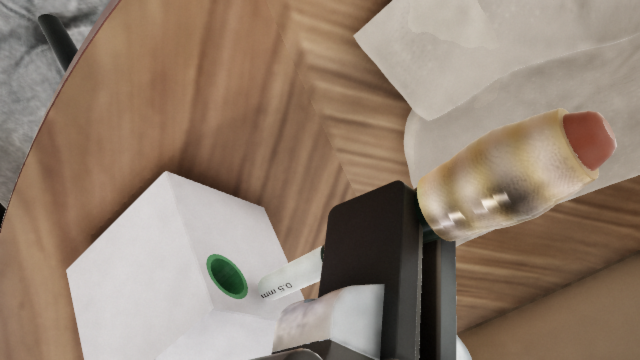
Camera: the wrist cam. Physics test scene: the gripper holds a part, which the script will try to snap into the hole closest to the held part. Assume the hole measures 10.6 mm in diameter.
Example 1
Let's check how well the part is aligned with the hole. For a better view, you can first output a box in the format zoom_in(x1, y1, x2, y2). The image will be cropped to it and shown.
zoom_in(180, 190, 350, 360)
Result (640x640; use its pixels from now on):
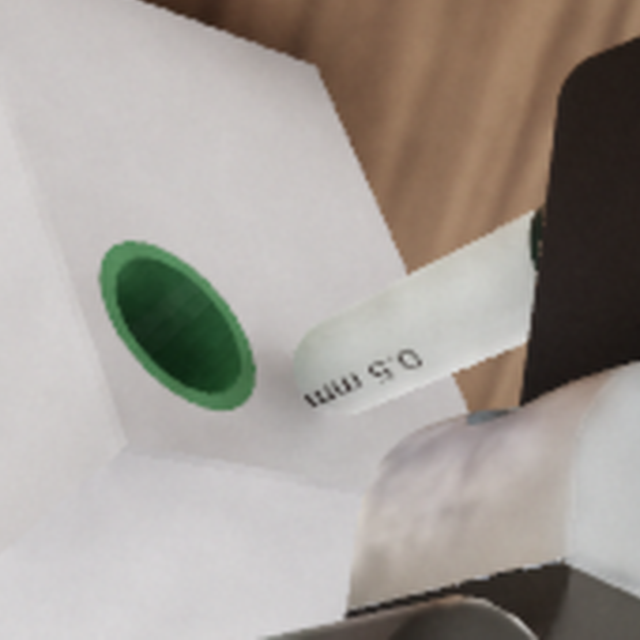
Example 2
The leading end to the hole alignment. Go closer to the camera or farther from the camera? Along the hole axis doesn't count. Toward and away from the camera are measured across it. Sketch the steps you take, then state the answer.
Leading end at (317, 376), hole at (178, 324)
Gap along the axis ≈ 1.7 mm
Pushed straight in, it lands at (300, 391)
Its miss has a component of 50.1 px farther from the camera
Scale that way ≈ 7.7 px/mm
Offset = 50.1 / 7.7 = 6.5 mm
=> closer
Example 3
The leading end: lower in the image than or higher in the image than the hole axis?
lower
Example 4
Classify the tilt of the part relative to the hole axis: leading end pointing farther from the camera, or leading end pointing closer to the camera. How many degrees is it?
16 degrees farther
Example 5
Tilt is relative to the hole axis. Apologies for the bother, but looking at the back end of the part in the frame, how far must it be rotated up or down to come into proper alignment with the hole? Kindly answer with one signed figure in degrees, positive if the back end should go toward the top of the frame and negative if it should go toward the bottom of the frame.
+11°
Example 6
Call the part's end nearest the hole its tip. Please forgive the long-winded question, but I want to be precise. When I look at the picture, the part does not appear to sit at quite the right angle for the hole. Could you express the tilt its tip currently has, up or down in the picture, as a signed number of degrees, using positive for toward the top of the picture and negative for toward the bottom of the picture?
+11°
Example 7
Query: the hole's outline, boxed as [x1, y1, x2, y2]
[115, 257, 240, 393]
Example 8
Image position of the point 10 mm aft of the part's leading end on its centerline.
(420, 328)
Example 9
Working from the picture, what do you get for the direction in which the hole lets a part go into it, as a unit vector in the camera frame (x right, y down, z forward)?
[-0.71, 0.63, 0.33]
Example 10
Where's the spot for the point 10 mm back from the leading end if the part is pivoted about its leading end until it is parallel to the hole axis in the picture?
(421, 289)
